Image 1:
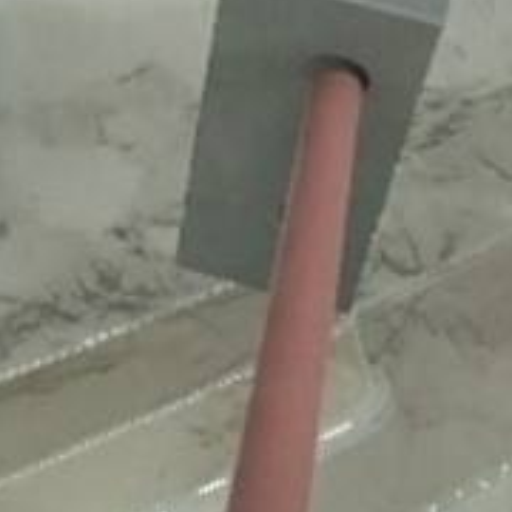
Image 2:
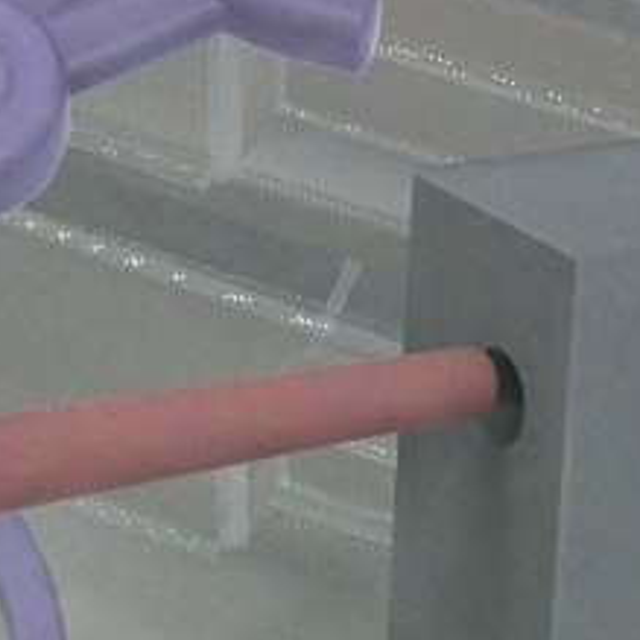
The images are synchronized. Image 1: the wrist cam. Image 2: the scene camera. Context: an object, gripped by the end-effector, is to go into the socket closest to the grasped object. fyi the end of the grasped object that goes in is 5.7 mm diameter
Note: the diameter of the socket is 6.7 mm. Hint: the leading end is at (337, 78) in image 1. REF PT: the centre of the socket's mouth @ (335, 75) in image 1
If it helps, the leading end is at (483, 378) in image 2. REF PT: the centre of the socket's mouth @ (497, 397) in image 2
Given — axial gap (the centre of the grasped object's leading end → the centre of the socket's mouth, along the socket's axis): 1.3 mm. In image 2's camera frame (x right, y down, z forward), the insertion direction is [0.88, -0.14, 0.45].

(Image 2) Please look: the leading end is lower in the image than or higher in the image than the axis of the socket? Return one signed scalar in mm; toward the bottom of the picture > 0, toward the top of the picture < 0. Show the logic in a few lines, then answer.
Leading end at (483, 378), socket at (497, 397)
Gap along the axis ≈ 1.3 mm
Pushed straight in, it lands at (500, 376)
Its miss has a component of 20.3 px toward the top of the picture
Scale that way ≈ 14.93 px/mm
Offset = 20.3 / 14.93 = 1.4 mm
So: -1.4

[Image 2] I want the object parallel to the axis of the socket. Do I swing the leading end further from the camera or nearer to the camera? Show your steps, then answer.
If it were straight, the object would be seen about 59° from end-on
It's seen about 56° from end-on
Its rear end leans 59 - 56 = 3° nearer to the camera, so its leading end points further from the camera
So: Nearer

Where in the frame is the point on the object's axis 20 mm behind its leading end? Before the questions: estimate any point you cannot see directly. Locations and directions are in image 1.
(305, 277)

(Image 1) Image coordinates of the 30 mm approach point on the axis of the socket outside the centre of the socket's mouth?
(265, 379)

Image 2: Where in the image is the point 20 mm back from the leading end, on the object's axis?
(233, 422)

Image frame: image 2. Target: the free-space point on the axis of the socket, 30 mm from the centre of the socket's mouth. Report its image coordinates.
(104, 458)

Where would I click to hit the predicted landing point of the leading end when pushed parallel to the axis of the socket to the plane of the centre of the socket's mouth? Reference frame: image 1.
(340, 67)
